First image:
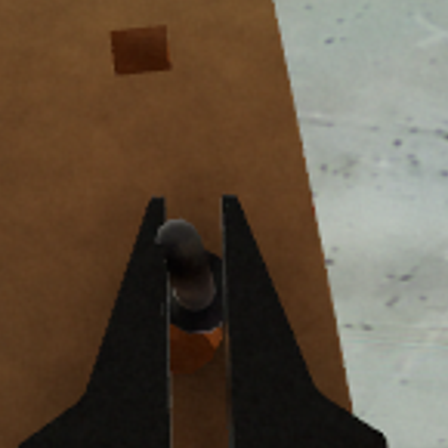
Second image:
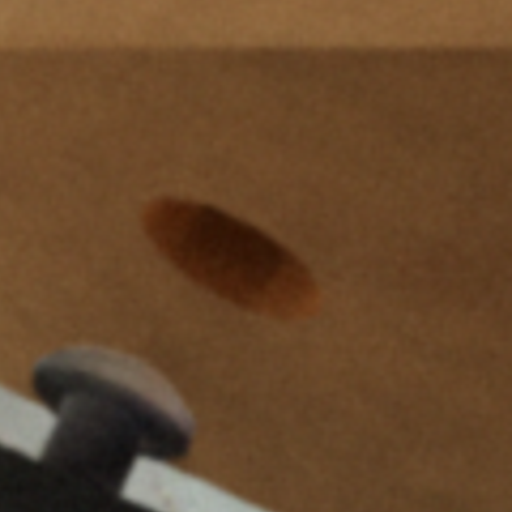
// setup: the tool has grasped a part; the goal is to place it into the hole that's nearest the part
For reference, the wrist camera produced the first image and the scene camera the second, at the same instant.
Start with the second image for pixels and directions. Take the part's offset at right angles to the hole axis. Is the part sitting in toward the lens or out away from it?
in
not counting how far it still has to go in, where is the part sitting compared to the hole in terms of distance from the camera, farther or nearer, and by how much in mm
nearer, 3.4 mm
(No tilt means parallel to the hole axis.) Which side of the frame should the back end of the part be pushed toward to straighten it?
Left
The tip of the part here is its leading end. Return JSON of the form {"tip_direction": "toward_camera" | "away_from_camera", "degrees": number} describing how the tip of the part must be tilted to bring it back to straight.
{"tip_direction": "toward_camera", "degrees": 8}
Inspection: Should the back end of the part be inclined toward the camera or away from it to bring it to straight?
The back end should be inclined 8° away from the camera.
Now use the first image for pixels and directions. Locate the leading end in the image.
(195, 295)
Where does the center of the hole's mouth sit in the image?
(173, 328)
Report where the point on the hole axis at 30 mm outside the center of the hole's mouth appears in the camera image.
(161, 198)
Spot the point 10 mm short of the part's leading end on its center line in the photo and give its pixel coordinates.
(193, 271)
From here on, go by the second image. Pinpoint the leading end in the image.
(122, 377)
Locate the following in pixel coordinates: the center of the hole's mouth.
(226, 258)
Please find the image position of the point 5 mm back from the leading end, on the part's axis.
(90, 446)
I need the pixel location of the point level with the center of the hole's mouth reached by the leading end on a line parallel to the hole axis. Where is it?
(232, 236)
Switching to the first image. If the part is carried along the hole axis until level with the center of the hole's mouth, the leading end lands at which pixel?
(198, 341)
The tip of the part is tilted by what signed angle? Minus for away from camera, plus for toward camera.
-13°
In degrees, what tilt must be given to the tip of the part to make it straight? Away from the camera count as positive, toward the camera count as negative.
-13°
